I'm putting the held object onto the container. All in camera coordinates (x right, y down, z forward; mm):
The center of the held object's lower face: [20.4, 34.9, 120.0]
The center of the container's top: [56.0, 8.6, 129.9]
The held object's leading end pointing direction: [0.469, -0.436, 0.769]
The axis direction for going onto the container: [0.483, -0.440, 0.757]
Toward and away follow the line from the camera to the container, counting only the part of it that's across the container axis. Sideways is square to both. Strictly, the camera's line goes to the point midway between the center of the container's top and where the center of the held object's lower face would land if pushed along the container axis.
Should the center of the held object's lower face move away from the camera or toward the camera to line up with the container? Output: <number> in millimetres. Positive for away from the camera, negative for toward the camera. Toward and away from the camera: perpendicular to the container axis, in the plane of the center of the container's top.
-20.9
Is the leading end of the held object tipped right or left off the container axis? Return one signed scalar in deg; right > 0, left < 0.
-1
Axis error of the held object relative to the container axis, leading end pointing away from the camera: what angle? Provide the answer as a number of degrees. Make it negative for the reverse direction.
1
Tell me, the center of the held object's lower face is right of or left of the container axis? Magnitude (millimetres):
Left, 17.5 mm
